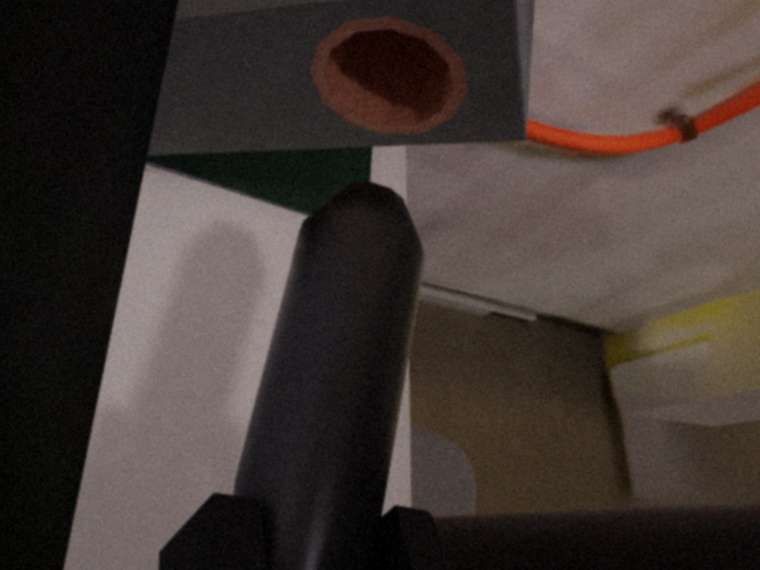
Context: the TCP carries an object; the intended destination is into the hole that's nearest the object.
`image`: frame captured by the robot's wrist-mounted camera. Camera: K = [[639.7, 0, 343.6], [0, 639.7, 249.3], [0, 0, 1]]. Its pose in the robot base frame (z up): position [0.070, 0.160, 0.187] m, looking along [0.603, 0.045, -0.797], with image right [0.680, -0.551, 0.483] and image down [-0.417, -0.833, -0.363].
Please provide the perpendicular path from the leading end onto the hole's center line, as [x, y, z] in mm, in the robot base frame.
[-4.0, 5.0, 10.2]
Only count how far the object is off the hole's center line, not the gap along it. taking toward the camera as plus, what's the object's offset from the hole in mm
-11.9 mm
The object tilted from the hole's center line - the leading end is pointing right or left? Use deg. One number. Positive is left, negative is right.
-0.2
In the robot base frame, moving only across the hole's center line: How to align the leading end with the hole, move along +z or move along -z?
+z
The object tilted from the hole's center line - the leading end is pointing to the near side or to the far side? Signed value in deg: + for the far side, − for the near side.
-1.8
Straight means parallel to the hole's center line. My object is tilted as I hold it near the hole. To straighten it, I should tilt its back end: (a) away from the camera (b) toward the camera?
b
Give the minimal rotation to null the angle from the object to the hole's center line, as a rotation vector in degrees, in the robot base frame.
[-1, 1, -1]
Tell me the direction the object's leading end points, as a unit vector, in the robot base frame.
[0.78, 0.63, 0.03]
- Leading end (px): (370, 203)
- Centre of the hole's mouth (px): (387, 81)
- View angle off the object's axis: 57.2°
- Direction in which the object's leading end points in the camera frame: [0.20, -0.86, 0.47]
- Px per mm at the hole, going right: 5.3
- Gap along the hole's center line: 19.9 mm
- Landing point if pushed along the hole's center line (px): (386, 124)
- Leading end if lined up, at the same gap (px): (369, 163)
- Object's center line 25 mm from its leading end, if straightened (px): (345, 321)
